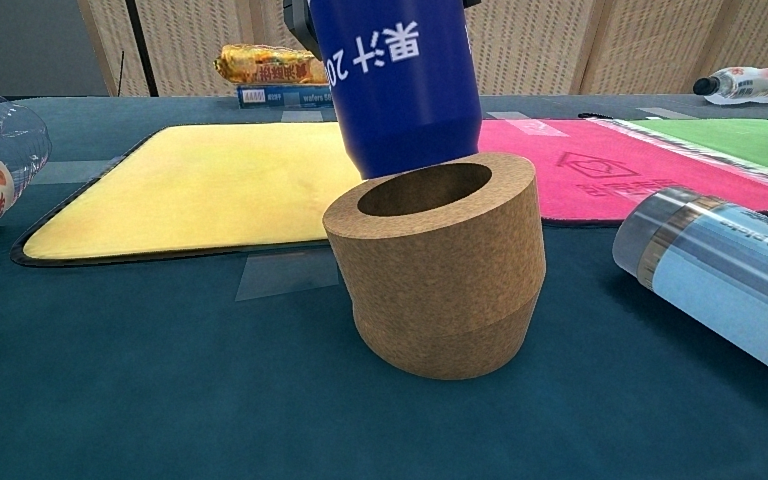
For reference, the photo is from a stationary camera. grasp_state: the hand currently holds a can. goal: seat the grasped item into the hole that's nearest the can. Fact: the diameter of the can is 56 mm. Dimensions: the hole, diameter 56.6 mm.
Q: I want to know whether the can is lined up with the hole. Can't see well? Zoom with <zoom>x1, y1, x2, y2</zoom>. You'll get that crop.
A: <zoom>260, 0, 580, 320</zoom>
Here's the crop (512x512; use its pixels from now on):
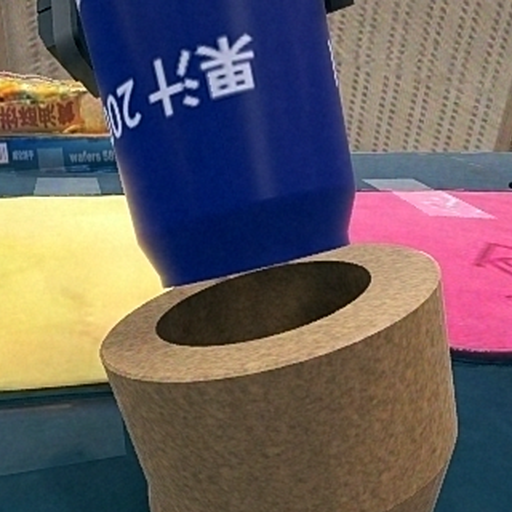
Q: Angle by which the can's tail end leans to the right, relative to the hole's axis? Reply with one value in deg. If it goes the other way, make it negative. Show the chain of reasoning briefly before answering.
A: Leading end at (254, 266)
50 mm back along its center line: (210, 61)
If it were straight, that would be at (202, 53)
The difference has a component of 6.7 px to the right
At about 4.35 px/mm, that's 6.7 / 4.35 = 1.5 mm
Its tail end leans asin(1.5 / 50) = 2° that way, so its leading end points to the left
=> 2
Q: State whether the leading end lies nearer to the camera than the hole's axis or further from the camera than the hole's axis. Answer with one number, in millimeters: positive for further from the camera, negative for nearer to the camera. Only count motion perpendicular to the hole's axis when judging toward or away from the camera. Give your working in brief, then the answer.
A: Leading end at (254, 266), hole at (259, 298)
Gap along the axis ≈ 8.0 mm
Pushed straight in, it lands at (261, 295)
Its miss has a component of 2.9 px further from the camera
Scale that way ≈ 1.14 px/mm
Offset = 2.9 / 1.14 = 2.5 mm
=> 2.5
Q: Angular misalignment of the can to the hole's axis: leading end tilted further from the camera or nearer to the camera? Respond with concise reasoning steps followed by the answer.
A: If it were straight, the can would be seen about 76° from end-on
It's seen about 88° from end-on
Its tail end leans 88 - 76 = 12° further from the camera, so its leading end points nearer to the camera
=> Nearer
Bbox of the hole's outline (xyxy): [155, 260, 370, 346]
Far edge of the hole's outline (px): (252, 271)
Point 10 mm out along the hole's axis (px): (250, 262)
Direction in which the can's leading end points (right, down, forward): [0.23, 0.95, 0.20]
